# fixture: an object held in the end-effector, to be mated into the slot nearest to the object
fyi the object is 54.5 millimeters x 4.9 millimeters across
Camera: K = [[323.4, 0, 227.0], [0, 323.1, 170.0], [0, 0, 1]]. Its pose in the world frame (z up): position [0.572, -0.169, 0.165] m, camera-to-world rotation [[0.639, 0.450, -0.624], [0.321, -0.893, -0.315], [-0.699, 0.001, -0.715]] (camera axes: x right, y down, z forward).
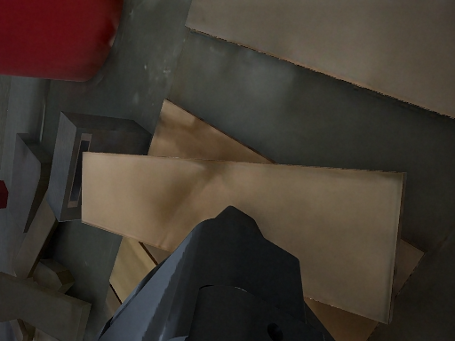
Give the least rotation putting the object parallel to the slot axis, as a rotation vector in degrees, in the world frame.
[0, -6, -23]
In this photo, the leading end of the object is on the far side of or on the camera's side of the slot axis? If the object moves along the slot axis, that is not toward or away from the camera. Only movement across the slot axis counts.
camera's side
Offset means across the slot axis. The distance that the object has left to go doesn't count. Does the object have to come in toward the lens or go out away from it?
out
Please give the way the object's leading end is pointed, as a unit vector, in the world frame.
[-0.92, -0.39, 0.10]
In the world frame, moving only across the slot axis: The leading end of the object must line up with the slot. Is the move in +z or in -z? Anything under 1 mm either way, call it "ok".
-z
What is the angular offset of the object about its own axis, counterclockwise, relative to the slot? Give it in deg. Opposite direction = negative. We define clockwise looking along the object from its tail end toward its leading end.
-1
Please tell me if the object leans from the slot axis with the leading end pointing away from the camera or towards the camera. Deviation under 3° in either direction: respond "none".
away
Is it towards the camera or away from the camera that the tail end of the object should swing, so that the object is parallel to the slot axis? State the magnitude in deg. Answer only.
14° away
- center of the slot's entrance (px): (79, 171)
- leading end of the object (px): (84, 186)
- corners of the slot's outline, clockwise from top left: (81, 140), (89, 141), (77, 200), (69, 201)
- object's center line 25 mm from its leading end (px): (102, 190)
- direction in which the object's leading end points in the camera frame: [-0.78, -0.07, 0.63]
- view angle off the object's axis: 28°
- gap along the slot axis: 26 mm
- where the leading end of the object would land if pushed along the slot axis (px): (73, 171)
